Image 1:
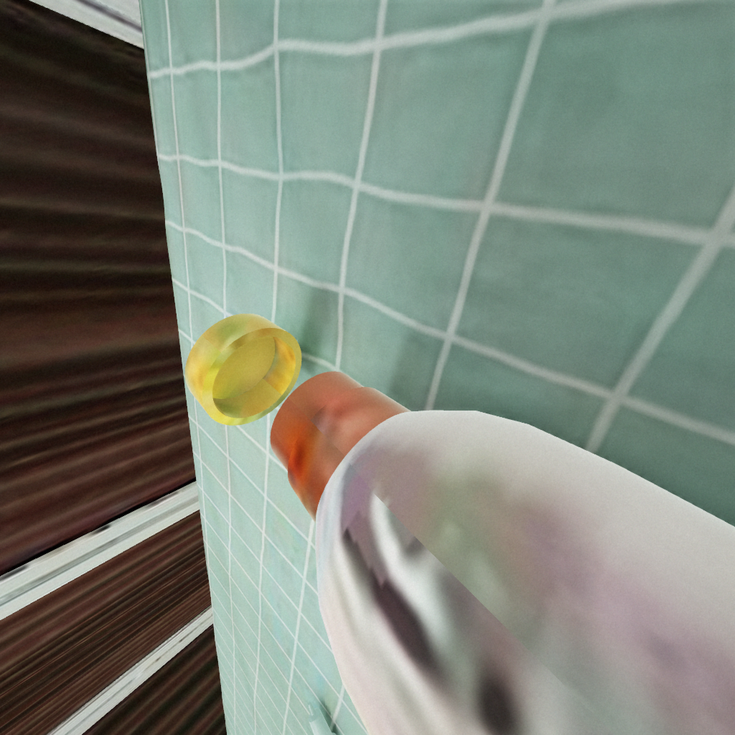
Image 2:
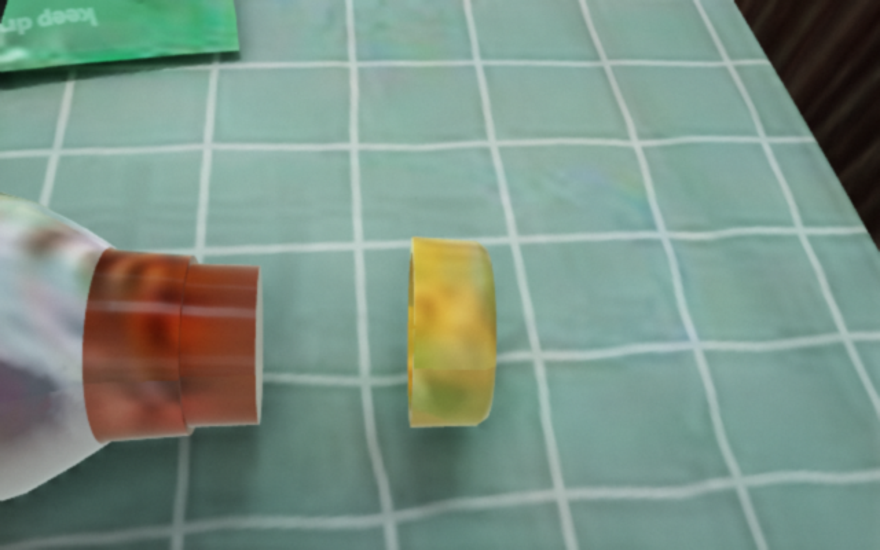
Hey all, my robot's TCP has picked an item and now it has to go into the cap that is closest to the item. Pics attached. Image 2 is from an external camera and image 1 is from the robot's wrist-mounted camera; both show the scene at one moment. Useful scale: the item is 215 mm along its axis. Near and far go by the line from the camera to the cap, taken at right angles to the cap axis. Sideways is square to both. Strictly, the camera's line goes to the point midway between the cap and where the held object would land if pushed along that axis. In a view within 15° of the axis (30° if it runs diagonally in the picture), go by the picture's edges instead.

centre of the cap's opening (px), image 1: (258, 378)
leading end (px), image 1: (317, 418)
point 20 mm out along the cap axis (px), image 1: (290, 405)
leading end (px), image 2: (261, 343)
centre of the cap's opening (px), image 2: (411, 330)
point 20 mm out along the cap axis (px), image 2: (322, 330)
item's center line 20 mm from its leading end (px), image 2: (163, 345)
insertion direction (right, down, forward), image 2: [1.00, 0.01, 0.09]
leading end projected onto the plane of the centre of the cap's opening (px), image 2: (411, 344)
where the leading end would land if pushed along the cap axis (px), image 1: (260, 371)
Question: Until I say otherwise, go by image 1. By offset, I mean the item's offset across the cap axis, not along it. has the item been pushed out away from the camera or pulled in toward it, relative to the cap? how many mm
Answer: pulled in toward the camera, 1.7 mm
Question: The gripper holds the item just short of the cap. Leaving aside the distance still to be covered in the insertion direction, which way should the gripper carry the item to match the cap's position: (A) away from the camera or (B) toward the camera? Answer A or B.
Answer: A
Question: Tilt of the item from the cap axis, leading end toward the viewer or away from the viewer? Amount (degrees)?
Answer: 9° away
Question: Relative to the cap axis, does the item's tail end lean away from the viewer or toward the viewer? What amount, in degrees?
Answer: 9° toward
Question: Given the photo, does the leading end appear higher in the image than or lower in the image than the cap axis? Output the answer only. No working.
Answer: higher
